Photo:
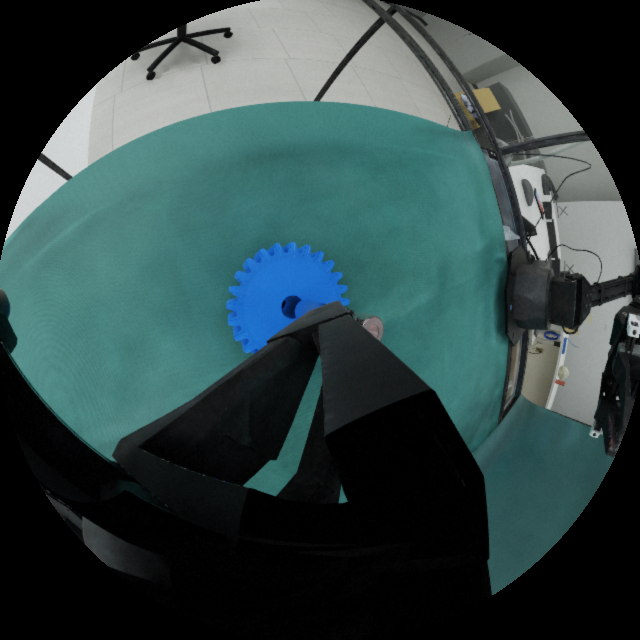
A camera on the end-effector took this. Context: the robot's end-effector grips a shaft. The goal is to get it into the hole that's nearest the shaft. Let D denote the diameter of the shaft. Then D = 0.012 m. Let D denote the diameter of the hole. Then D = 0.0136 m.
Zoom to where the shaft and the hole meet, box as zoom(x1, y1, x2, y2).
zoom(240, 250, 340, 350)
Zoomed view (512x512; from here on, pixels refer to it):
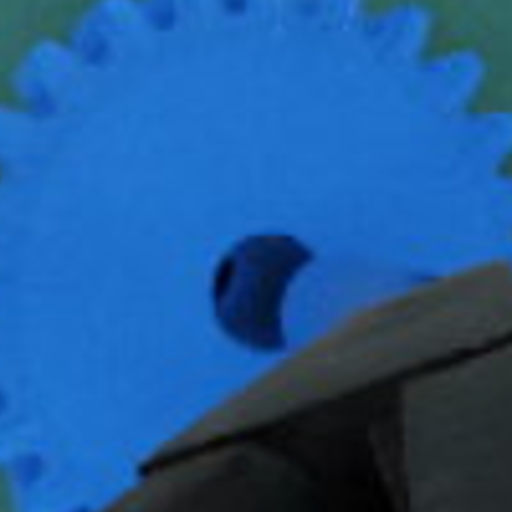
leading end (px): (330, 311)
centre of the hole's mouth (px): (271, 293)
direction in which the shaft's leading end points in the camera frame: [-0.53, -0.19, 0.83]
